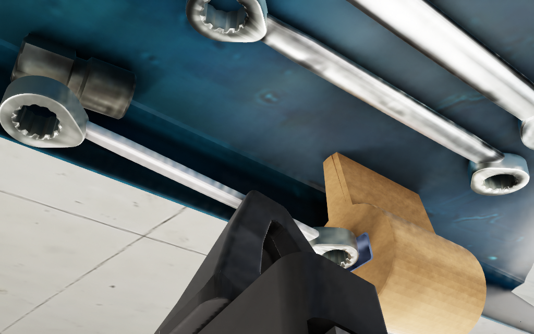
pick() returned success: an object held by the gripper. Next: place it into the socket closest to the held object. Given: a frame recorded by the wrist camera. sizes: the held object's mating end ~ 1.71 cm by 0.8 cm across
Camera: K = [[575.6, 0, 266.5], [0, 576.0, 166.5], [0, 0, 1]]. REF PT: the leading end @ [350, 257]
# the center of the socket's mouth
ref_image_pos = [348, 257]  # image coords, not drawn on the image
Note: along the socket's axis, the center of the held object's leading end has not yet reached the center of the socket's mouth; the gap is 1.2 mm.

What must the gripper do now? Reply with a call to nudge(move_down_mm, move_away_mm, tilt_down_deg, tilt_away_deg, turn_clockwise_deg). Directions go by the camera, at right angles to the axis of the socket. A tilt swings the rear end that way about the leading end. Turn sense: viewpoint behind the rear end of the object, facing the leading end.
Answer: nudge(0.4, 2.0, 3, -3, 2)
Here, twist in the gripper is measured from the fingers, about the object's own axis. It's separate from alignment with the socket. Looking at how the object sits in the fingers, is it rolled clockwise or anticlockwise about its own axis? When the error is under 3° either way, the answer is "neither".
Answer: clockwise
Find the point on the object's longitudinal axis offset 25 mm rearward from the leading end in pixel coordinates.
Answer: [298, 233]
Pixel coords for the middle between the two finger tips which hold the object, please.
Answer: [262, 210]
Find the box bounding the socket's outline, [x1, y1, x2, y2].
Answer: [328, 232, 371, 282]
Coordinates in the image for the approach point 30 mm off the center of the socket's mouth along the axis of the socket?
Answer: [287, 234]
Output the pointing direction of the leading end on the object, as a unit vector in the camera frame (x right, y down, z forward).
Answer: [0.78, 0.40, 0.48]
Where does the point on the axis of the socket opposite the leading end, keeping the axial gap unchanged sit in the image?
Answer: [346, 256]
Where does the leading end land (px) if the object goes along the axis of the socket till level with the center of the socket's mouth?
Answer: [352, 258]
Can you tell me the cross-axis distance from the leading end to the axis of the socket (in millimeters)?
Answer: 2.0
